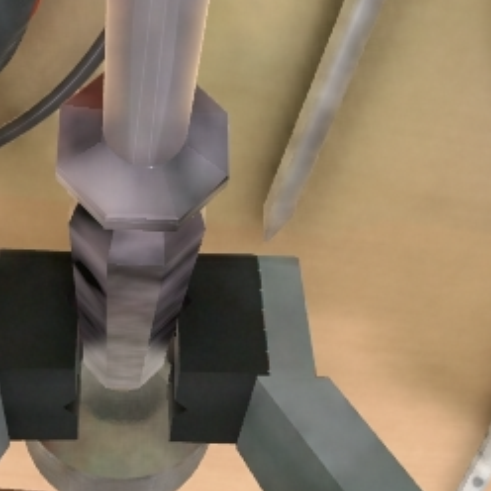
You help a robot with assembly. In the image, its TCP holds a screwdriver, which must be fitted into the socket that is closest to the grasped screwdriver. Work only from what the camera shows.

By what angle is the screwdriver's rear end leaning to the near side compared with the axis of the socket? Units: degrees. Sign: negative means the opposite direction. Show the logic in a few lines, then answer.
Leading end at [122, 358]
50 mm back along its center line: [133, 247]
If it were straight, that would be at [139, 184]
The difference has a component of 61.5 px to the near side
At about 9.06 px/mm, that's 61.5 / 9.06 = 6.8 mm
Its rear end leans asin(6.8 / 50) = 8° that way, so its leading end points to the far side
So: +8
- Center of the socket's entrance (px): [122, 368]
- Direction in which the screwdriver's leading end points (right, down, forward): [-0.06, 0.36, 0.93]
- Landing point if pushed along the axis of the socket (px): [122, 365]
